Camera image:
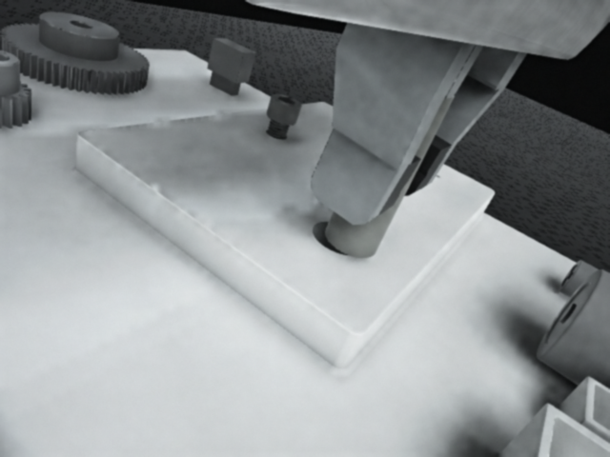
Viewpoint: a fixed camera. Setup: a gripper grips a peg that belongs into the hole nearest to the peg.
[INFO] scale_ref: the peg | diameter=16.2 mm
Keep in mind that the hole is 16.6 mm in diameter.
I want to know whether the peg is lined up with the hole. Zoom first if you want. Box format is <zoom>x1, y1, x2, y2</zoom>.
<zoom>280, 180, 410, 310</zoom>
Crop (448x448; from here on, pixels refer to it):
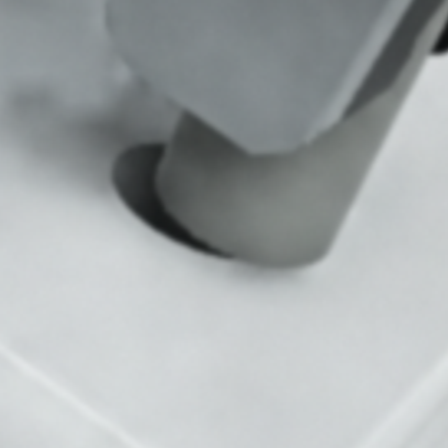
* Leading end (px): [241, 212]
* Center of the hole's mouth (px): [204, 198]
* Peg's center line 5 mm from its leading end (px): [263, 165]
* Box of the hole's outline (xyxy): [113, 142, 294, 258]
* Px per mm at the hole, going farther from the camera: 5.6
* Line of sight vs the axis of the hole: 61 deg
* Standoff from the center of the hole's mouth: 0.9 mm
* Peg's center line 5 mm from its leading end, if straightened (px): [263, 165]
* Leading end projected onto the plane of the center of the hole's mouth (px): [238, 220]
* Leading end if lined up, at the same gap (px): [207, 190]
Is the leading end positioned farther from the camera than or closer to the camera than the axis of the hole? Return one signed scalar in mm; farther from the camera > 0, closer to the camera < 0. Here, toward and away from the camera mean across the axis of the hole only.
-1.2
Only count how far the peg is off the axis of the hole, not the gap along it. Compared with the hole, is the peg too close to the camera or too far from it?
Too close
